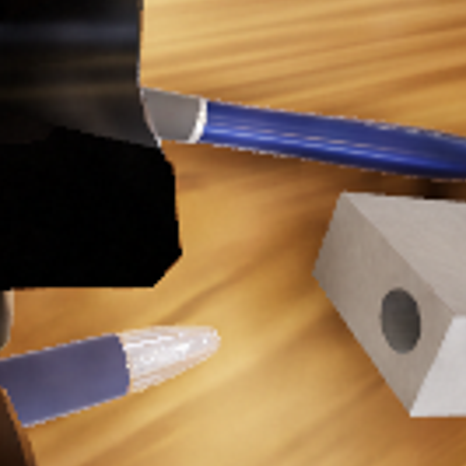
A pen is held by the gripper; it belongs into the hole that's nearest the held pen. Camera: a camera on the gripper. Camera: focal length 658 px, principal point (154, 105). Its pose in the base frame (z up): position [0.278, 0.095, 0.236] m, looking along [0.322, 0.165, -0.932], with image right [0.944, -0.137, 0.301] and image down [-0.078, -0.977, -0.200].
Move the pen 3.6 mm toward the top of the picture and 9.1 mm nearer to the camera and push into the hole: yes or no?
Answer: No. Swing the pen's back end 13.4 deg toward the top of the picture and 2.3 deg further from the camera, pivoting on its leading end. Then make that move, and slide it straight in.
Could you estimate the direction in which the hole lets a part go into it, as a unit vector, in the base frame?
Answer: [0.98, -0.19, 0.00]
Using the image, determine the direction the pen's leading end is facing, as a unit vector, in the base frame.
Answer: [1.00, 0.03, -0.06]
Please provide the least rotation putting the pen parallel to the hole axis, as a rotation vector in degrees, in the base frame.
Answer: [-1, -3, -13]
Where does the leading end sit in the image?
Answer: (214, 338)
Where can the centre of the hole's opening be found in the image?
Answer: (399, 320)
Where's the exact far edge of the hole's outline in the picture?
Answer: (380, 320)
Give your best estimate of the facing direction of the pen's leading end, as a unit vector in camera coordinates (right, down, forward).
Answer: [0.92, -0.10, 0.38]
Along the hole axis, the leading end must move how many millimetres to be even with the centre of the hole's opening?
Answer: 31.5 mm
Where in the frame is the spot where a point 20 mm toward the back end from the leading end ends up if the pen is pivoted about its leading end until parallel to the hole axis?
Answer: (101, 336)
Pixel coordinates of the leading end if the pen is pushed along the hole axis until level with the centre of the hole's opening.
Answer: (370, 340)
